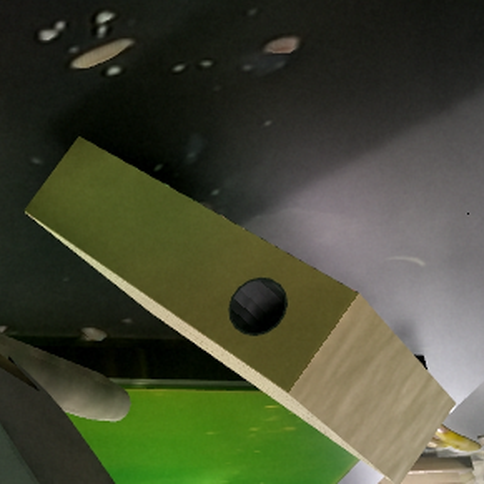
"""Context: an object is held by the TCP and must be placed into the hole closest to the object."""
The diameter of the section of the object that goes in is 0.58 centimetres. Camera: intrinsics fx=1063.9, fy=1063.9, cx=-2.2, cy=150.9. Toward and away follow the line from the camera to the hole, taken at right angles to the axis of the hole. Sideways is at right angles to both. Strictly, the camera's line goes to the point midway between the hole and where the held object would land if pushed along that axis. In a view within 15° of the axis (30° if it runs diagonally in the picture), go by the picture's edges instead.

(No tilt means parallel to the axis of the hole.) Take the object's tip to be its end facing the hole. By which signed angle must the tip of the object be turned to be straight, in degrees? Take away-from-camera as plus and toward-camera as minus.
-7°
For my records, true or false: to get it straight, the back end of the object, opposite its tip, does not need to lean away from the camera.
False
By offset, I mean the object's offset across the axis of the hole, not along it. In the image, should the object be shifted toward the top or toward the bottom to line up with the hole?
Toward the top
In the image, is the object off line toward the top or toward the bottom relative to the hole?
Toward the bottom
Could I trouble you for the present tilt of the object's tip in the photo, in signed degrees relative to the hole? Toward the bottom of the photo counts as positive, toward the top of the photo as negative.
-6°
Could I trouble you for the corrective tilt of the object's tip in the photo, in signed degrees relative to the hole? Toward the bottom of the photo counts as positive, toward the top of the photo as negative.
+6°
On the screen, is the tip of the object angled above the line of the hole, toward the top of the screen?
Yes
